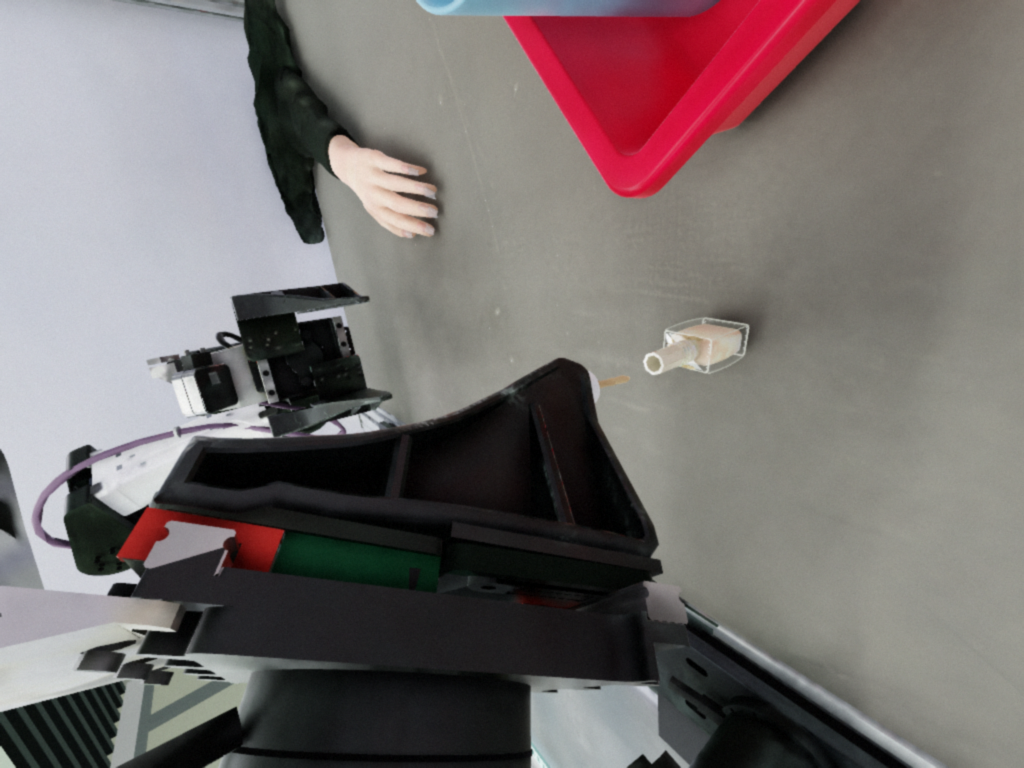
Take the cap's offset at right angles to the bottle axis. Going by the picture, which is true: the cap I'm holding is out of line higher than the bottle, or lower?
lower
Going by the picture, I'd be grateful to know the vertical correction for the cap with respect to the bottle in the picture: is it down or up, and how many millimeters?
Up, 1.7 mm
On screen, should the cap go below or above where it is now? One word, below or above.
above
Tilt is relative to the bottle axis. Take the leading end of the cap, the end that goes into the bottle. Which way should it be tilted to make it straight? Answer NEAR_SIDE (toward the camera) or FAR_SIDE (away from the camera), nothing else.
NEAR_SIDE
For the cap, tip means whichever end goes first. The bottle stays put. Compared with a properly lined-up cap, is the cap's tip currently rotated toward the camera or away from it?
The tip is rotated 3° away from the camera.
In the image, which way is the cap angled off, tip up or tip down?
Tip down
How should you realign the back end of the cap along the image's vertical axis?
Tilt it down
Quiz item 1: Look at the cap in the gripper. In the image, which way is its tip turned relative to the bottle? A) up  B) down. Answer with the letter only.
B
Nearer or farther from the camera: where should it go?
nearer
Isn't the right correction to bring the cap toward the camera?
Yes
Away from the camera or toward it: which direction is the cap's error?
Away from the camera.
